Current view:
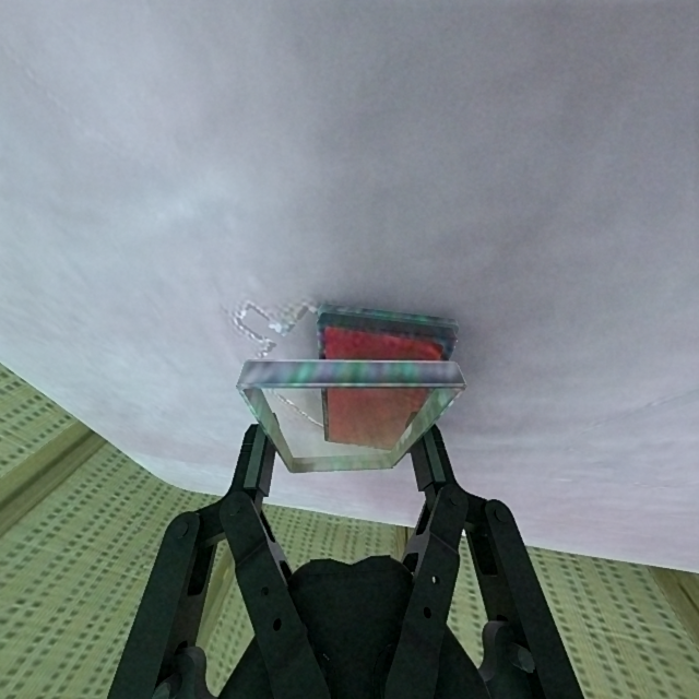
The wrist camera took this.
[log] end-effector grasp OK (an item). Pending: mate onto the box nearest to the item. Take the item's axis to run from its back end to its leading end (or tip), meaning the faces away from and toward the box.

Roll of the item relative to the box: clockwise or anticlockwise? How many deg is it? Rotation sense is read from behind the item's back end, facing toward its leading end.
Clockwise, 3 degrees
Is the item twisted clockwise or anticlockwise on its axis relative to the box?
Clockwise
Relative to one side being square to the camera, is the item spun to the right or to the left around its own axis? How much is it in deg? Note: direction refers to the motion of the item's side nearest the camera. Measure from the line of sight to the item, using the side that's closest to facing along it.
Right, 4 degrees
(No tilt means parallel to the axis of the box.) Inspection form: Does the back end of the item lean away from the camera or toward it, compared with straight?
The back end leans 12° away from the camera.
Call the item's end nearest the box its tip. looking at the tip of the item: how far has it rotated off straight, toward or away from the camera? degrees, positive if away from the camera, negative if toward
-12°
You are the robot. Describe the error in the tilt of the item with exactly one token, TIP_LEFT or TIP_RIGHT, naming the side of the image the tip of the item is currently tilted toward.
TIP_LEFT
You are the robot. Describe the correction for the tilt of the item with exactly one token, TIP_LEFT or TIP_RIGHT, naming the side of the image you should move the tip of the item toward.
TIP_RIGHT
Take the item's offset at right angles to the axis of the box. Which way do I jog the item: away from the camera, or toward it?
away
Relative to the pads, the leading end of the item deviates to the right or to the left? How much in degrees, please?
0 degrees
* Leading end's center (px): [346, 426]
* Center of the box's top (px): [373, 403]
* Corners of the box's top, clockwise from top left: [315, 319], [459, 337], [411, 457], [323, 441]
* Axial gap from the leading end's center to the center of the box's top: 28.0 mm
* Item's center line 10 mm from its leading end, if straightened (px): [342, 442]
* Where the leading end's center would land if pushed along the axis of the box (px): [353, 391]
